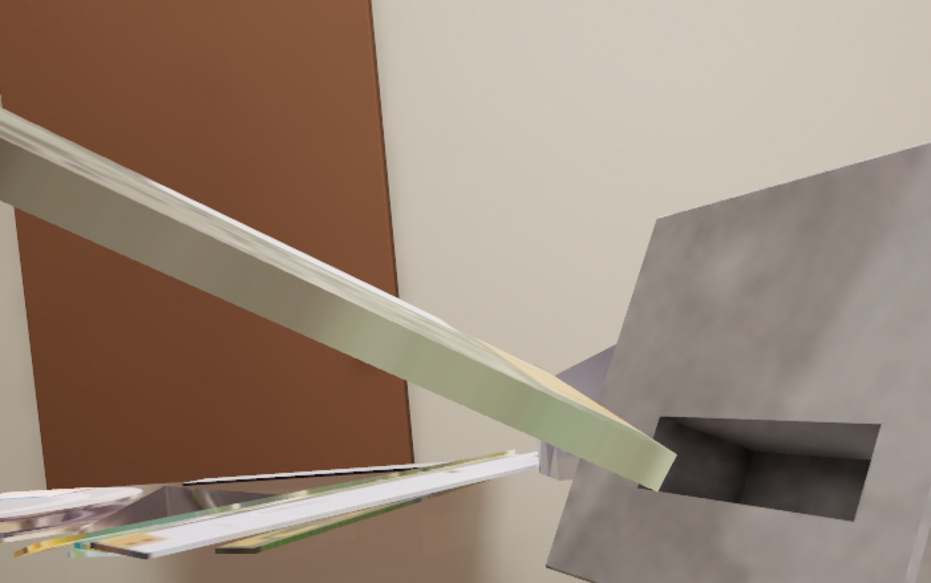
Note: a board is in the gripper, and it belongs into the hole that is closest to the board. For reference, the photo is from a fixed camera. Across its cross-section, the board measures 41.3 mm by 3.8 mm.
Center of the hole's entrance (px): (741, 460)
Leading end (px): (592, 421)
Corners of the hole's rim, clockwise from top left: (659, 416), (881, 424), (853, 521), (637, 488)
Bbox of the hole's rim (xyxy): [637, 416, 881, 521]
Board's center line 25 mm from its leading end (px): (364, 315)

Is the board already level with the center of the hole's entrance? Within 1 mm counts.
No
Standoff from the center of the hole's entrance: 14.1 mm
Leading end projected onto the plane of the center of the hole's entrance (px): (707, 461)

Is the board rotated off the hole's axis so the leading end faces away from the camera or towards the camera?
Away

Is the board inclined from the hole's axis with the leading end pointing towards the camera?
No

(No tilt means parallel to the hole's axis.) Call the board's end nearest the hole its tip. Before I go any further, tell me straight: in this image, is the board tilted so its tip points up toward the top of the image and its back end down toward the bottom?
No

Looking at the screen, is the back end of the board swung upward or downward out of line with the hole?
upward

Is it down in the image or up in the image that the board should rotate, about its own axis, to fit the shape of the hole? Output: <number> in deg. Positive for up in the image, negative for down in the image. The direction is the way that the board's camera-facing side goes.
12.3

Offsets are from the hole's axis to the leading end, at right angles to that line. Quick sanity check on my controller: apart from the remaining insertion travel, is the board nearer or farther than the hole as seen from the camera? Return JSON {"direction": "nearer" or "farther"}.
{"direction": "farther"}

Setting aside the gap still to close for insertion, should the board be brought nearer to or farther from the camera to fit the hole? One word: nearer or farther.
nearer
